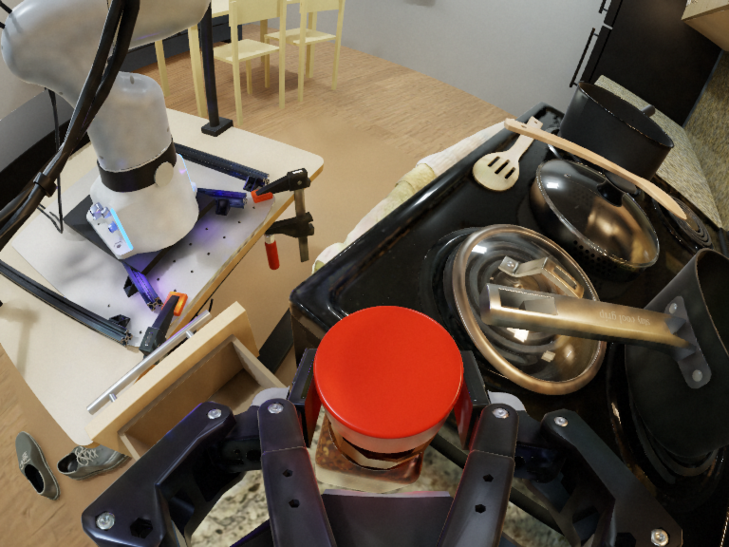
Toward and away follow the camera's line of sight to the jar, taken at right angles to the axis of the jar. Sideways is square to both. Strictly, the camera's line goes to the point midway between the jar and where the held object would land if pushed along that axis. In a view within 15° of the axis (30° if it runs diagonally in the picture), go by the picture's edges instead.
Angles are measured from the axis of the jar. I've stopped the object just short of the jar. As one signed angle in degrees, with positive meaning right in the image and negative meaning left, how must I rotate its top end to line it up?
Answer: 8°

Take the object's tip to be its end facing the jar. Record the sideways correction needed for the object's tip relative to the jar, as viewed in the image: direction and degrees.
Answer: Left, 8°

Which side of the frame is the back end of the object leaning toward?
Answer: Left

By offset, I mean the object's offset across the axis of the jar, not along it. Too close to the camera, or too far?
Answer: Too far.

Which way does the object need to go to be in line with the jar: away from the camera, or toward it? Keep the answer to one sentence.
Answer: It needs to go toward the camera.

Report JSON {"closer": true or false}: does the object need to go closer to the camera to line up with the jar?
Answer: {"closer": true}

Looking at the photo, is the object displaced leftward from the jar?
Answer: Yes
